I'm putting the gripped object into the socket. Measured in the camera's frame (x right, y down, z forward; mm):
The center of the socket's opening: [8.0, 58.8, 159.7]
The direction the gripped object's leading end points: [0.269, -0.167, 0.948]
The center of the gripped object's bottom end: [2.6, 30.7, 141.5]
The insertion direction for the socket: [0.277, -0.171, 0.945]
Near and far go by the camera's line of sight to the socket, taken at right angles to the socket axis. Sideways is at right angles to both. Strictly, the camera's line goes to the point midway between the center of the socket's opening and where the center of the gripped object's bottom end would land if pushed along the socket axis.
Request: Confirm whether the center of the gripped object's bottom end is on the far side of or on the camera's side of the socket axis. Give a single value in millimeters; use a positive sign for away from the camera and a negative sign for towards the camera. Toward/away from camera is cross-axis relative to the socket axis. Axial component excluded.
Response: -27.2

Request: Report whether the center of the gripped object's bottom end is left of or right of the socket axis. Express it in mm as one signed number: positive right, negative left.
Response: -14.8

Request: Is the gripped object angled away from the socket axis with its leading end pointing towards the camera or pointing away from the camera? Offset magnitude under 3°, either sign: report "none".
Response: none
